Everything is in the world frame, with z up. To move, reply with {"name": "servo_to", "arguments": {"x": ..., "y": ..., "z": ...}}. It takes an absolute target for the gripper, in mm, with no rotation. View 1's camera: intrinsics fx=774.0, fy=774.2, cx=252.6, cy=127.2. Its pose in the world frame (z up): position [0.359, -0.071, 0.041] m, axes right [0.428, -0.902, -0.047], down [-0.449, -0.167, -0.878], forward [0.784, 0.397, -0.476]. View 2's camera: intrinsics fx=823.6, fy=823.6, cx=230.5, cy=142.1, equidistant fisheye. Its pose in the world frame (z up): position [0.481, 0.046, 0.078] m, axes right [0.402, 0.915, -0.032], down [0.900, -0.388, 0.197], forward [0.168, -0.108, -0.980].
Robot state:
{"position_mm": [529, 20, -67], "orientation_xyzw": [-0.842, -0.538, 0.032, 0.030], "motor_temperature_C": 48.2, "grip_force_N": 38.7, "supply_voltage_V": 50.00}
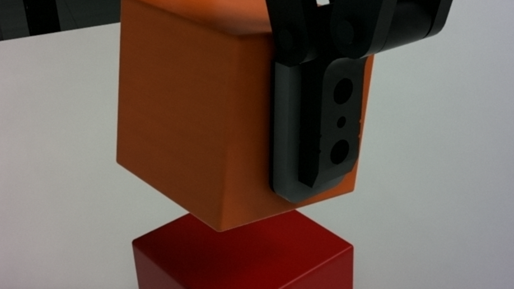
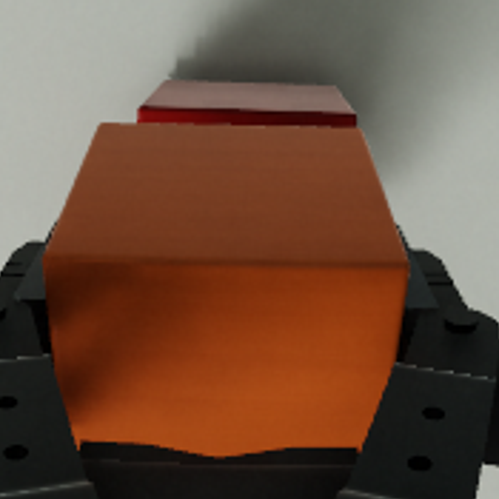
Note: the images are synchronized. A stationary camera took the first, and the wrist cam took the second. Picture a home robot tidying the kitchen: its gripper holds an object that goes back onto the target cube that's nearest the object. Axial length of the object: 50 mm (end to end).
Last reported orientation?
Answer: [-0.842, -0.538, 0.032, 0.030]

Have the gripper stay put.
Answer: {"name": "servo_to", "arguments": {"x": 529, "y": 20, "z": -67}}

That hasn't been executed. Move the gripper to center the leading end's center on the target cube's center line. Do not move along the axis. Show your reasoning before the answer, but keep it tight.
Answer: Now at [529, 20, -67]
Move by [4, 1, 0]
x: 529 + 4 = 533
y: 20 + 1 = 21
z: -67 + 0 = -67
=> {"name": "servo_to", "arguments": {"x": 533, "y": 21, "z": -67}}
